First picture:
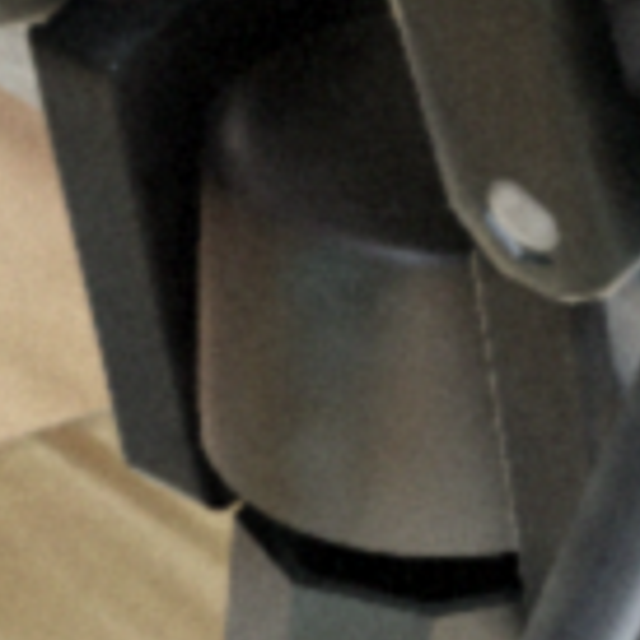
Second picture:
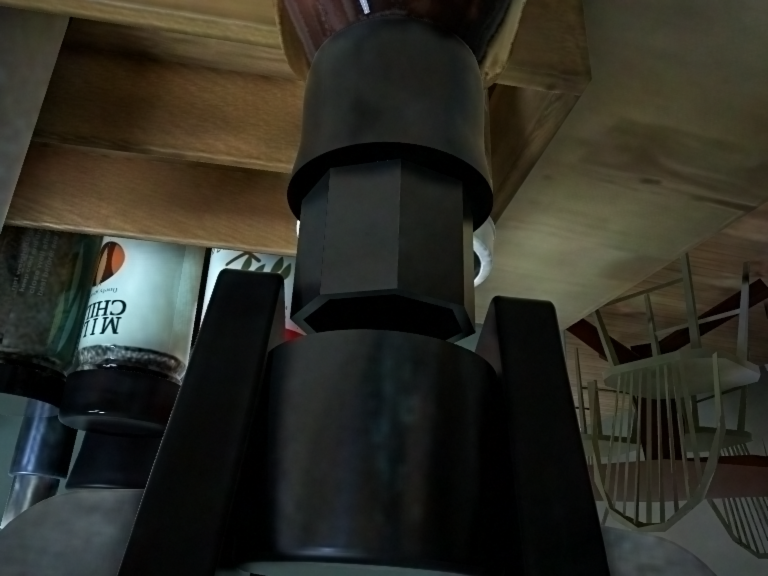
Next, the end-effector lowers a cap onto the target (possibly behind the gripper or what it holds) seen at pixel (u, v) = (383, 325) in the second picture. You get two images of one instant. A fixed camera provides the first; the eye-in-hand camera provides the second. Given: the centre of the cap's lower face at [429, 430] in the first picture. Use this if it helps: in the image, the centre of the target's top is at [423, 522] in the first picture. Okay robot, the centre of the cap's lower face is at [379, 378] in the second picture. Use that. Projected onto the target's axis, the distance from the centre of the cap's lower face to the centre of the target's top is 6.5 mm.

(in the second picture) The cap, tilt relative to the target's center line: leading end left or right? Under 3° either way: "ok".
ok

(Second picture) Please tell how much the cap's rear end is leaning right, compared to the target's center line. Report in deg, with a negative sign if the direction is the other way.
-1

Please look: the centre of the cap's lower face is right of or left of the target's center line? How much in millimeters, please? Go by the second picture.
Left, 0.3 mm

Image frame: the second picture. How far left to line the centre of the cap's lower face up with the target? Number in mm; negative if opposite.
-0.3

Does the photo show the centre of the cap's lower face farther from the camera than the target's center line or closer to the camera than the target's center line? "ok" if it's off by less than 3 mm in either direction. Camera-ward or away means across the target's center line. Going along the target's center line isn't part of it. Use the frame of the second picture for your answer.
ok

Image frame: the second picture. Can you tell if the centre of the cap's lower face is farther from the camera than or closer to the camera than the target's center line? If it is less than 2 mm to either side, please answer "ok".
ok

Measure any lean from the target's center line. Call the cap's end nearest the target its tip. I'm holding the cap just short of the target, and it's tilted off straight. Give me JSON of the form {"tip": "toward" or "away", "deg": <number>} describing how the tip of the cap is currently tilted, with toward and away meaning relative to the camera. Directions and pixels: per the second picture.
{"tip": "away", "deg": 4}

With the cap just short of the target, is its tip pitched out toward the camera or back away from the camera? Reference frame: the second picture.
Back away from the camera
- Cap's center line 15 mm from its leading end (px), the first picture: [443, 207]
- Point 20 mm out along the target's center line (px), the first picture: [450, 216]
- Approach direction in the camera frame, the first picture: [-0.13, 0.87, 0.47]
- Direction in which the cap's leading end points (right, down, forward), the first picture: [-0.11, 0.84, 0.54]
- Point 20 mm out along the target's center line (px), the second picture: [376, 507]
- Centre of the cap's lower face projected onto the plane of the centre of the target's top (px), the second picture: [381, 324]
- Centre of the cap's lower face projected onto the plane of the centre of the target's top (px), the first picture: [421, 527]

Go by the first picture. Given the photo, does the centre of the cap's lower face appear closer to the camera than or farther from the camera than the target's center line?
Closer

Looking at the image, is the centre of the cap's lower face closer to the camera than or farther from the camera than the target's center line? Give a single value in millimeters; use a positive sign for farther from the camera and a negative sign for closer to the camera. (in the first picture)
-0.6
